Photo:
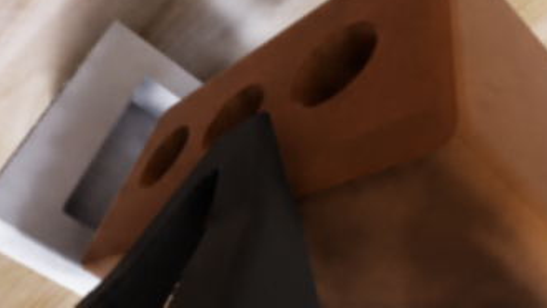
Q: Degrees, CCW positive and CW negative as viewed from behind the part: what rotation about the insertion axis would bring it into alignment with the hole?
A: 2°
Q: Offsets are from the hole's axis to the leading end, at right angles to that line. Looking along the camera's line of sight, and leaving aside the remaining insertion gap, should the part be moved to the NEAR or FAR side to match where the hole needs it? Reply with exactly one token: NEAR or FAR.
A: FAR
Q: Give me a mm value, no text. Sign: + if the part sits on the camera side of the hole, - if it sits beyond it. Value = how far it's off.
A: 7.9
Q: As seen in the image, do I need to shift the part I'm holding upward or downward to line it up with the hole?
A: upward
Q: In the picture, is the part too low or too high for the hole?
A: It's too low in the picture.
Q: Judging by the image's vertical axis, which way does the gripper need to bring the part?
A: Up
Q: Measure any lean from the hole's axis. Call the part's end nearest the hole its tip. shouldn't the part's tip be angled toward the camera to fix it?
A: no
